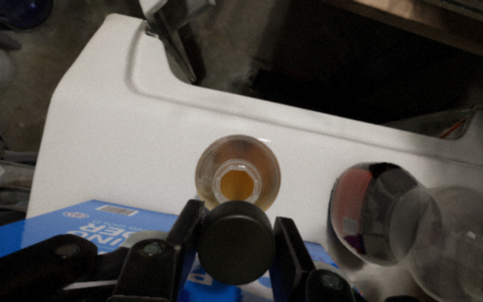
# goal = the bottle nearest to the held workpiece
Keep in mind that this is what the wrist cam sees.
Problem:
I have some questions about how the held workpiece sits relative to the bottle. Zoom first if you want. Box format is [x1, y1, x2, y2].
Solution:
[140, 130, 310, 300]
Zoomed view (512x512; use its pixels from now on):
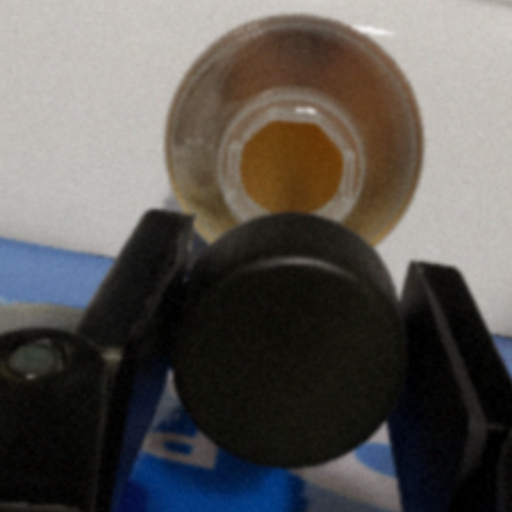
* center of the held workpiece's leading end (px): (289, 315)
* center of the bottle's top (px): (290, 177)
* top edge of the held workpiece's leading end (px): (289, 210)
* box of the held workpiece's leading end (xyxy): [180, 211, 397, 415]
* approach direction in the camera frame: [0.00, 0.01, 1.00]
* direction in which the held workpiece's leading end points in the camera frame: [-0.01, -0.17, 0.99]
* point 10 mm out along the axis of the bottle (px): (289, 185)

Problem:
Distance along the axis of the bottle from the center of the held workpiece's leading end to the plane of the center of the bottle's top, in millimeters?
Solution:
Unclear from nearly end-on: about 29 to 45 mm. A look from the side would help.
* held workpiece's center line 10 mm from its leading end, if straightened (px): (287, 339)
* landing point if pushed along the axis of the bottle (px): (294, 256)

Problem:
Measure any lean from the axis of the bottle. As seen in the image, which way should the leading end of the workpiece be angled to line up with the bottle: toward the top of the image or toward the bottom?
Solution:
bottom

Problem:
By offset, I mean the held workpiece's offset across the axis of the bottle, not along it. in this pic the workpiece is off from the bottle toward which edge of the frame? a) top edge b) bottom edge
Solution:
b
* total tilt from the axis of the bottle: 10°
